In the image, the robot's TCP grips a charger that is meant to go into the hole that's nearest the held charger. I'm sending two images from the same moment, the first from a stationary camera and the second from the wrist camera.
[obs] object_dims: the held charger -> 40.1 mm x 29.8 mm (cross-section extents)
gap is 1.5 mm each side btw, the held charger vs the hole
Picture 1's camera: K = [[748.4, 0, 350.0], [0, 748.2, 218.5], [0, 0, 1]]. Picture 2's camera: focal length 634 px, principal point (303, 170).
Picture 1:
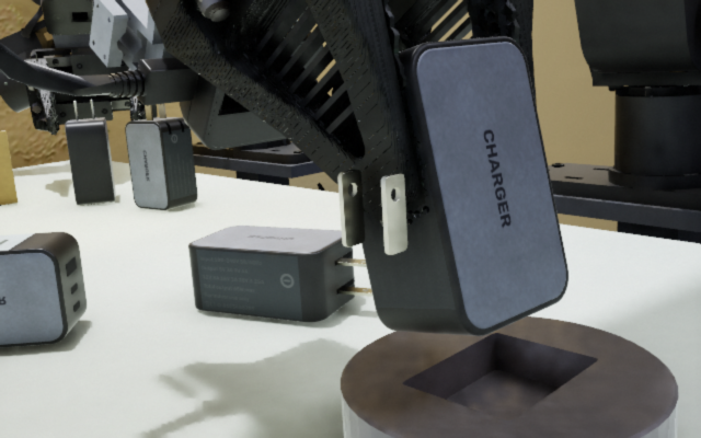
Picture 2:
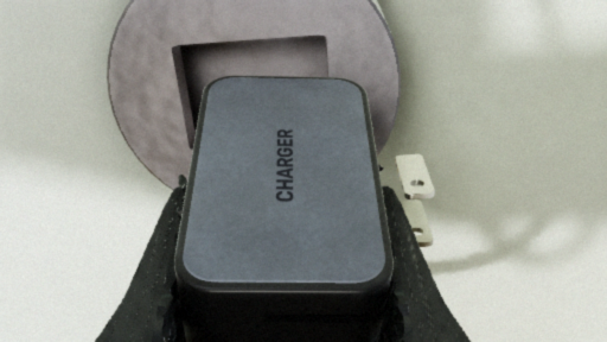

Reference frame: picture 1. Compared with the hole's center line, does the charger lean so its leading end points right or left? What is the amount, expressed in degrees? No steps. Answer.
10° right

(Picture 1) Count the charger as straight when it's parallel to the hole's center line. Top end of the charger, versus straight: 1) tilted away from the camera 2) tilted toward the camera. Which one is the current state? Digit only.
1

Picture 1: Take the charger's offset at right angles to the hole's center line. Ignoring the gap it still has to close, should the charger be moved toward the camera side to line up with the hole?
No

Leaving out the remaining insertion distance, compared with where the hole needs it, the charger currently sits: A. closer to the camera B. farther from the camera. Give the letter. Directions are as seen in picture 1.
A

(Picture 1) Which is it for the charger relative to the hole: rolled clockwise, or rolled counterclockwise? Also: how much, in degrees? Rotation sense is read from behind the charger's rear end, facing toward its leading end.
6° clockwise

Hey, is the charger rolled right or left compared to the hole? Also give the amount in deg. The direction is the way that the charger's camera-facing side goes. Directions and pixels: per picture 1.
6° left
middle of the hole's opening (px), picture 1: (501, 371)
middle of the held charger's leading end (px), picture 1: (478, 317)
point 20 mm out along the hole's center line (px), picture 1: (500, 298)
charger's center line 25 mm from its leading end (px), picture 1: (457, 219)
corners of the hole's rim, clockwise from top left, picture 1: (399, 383), (495, 332), (600, 359), (510, 421)
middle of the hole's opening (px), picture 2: (254, 95)
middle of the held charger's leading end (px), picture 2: (284, 121)
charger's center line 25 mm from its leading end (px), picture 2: (284, 186)
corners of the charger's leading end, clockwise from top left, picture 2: (217, 73), (352, 76), (343, 163), (223, 161)
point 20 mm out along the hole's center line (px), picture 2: (250, 125)
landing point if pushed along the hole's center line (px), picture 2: (285, 95)
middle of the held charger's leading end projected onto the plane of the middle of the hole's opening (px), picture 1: (479, 382)

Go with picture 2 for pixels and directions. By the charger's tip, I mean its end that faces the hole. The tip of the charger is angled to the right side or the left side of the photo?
It is angled to the left side.

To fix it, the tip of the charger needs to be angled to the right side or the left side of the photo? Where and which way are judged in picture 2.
It needs to be angled to the right side.
